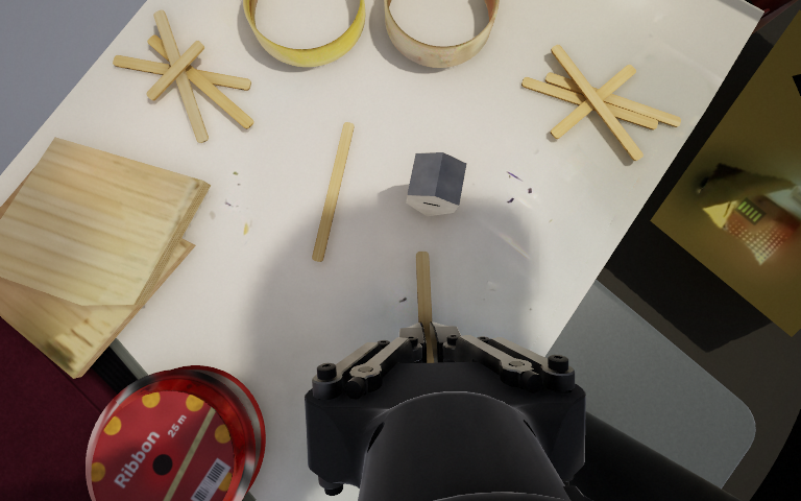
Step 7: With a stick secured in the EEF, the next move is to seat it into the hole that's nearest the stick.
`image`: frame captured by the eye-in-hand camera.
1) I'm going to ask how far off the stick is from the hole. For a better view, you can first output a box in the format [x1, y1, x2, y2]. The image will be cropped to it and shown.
[350, 190, 490, 330]
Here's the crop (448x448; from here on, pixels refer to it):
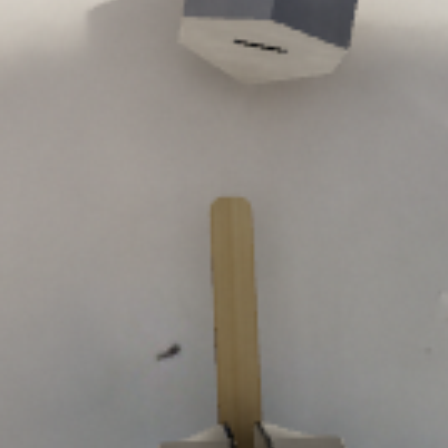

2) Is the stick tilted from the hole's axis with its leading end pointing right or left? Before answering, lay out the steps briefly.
Leading end at [229, 197]
30 mm back along its center line: [236, 344]
If it were straight, that would be at [201, 341]
The difference has a component of 34.7 px right
At about 4.98 px/mm, that's 34.7 / 4.98 = 7.0 mm
Its back end leans asin(7.0 / 30) = 13° that way, so its leading end points left
=> Left

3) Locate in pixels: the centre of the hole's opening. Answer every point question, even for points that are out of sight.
[260, 46]

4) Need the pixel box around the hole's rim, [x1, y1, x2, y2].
[238, 40, 282, 52]

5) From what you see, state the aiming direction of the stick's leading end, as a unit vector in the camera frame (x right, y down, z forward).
[-0.04, -0.99, 0.17]

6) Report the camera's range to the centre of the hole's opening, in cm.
25.2 cm

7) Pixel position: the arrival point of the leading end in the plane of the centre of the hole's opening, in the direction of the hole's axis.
[259, 42]
